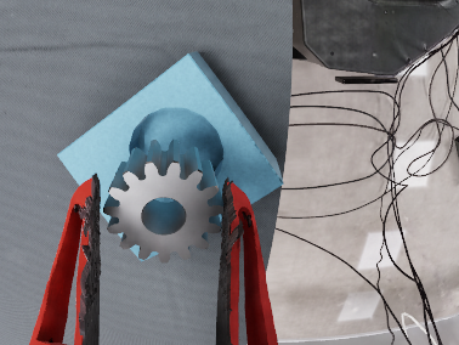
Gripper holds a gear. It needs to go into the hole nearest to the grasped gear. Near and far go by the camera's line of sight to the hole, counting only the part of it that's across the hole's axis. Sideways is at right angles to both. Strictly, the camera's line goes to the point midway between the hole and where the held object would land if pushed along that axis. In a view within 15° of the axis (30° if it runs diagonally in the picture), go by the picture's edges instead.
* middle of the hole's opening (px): (175, 154)
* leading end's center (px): (165, 186)
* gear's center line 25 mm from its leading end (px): (163, 215)
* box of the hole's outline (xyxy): [128, 107, 223, 196]
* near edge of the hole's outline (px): (196, 112)
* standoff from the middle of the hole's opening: 18 mm
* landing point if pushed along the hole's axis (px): (173, 171)
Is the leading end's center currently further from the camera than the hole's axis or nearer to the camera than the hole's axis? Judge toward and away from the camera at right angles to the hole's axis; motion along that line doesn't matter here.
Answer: further
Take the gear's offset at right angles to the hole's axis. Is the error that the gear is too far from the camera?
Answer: Yes
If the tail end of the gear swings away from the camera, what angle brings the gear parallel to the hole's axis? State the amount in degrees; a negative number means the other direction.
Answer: +4
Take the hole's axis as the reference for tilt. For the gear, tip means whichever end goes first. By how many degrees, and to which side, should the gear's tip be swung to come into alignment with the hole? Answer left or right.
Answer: 10 degrees, right
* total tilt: 11°
